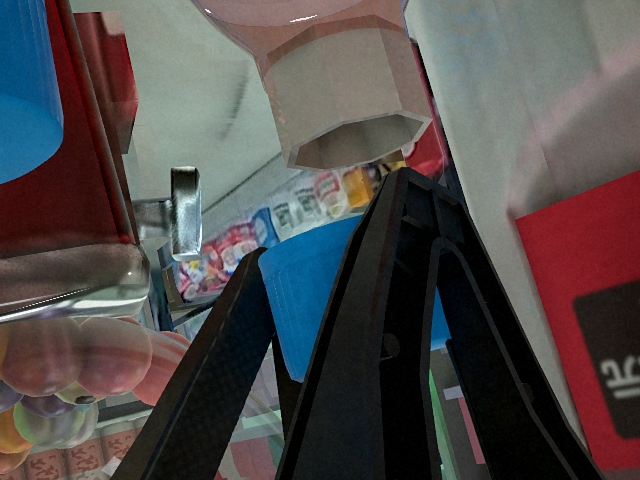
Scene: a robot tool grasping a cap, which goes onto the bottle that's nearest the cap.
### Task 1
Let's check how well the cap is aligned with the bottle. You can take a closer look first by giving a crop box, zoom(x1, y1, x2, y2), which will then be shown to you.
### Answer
zoom(190, 20, 580, 410)
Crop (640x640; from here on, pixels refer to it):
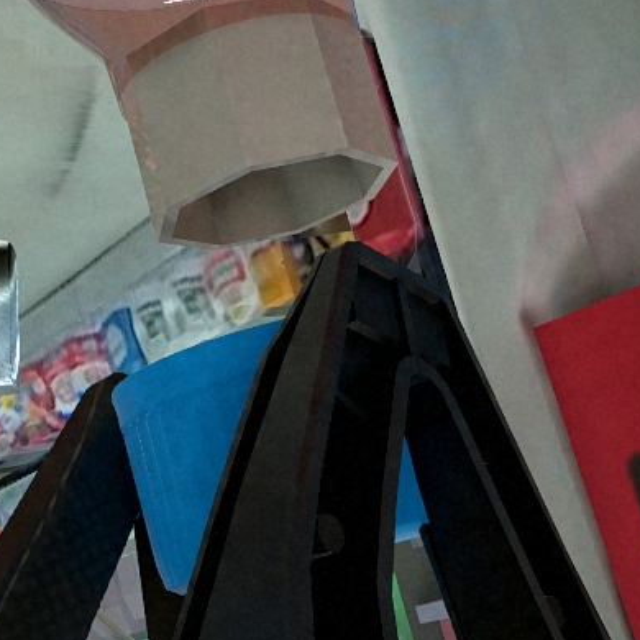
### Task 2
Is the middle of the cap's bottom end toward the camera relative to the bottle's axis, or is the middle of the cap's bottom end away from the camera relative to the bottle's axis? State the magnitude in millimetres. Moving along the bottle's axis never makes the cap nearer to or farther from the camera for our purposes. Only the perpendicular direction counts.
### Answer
3.6 mm toward
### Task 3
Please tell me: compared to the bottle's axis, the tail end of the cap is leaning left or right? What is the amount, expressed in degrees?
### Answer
0°
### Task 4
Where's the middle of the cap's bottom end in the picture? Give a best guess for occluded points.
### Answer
[270, 358]
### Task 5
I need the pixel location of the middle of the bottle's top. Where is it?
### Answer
[275, 203]
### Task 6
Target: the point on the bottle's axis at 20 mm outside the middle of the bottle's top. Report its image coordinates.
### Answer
[328, 391]
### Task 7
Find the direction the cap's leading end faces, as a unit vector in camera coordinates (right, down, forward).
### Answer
[-0.24, -0.95, 0.20]
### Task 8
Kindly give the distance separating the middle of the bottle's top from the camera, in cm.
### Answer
12.4 cm
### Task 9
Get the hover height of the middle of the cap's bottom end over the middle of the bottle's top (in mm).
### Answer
16.0
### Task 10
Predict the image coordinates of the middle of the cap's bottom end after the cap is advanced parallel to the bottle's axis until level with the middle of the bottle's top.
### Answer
[228, 205]
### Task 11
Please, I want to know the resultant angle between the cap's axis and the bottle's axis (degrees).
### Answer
0
